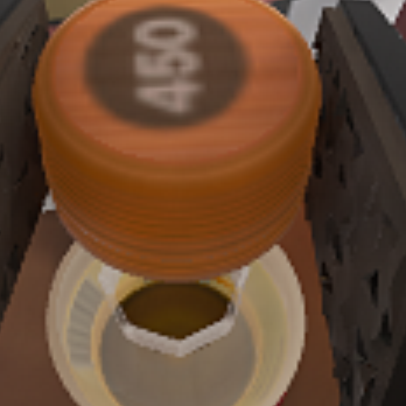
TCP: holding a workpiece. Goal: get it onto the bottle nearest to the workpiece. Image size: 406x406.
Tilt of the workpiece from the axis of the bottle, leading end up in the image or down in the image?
Down
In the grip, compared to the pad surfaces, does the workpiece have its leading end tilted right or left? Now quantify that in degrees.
0 degrees
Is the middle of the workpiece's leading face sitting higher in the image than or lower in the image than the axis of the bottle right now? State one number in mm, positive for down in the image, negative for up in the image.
-5
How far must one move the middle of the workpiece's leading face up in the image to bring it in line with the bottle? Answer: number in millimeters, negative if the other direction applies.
-5
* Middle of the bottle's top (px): (174, 274)
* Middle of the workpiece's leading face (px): (177, 169)
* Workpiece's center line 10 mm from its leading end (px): (177, 117)
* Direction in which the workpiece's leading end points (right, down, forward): [-0.05, 0.69, 0.72]
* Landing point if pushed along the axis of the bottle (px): (177, 246)
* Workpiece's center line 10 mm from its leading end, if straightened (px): (177, 138)
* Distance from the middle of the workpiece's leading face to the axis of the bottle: 5 mm
